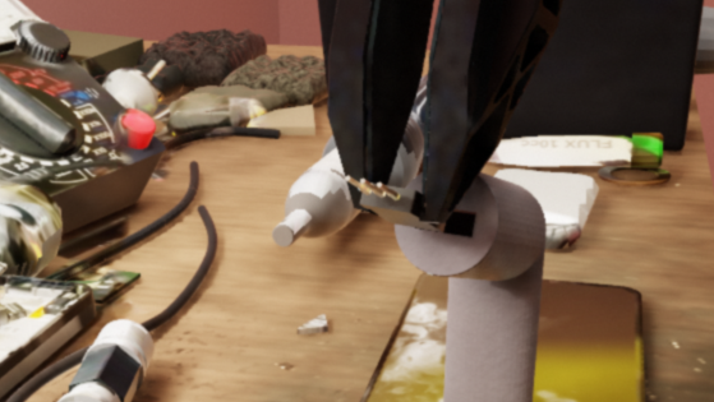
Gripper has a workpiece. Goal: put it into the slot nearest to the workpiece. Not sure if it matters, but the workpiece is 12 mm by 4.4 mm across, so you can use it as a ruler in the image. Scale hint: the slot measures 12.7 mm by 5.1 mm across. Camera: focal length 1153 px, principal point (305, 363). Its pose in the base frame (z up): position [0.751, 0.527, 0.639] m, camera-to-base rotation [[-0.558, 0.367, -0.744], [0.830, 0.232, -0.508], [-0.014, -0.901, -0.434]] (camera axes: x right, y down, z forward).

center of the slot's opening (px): (445, 220)
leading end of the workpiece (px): (419, 217)
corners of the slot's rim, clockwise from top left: (418, 204), (476, 212), (471, 237), (414, 228)
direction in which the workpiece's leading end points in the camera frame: [0.41, 0.10, 0.90]
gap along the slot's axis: 5.1 mm
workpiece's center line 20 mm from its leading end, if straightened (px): (380, 209)
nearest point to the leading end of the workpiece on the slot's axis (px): (436, 218)
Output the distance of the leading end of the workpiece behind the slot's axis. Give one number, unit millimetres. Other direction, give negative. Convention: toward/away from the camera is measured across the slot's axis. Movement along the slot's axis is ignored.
3.5
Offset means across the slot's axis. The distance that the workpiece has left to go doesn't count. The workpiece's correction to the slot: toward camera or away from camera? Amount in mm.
Toward camera, 3.5 mm.
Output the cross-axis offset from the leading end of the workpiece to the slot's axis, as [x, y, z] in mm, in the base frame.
[-0.4, 3.5, 0.2]
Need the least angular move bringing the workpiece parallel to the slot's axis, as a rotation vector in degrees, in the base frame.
[-1, 8, -1]
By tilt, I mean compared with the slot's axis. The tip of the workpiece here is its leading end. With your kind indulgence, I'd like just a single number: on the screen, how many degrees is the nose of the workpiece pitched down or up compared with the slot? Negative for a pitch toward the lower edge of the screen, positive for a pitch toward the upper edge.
-8.5°
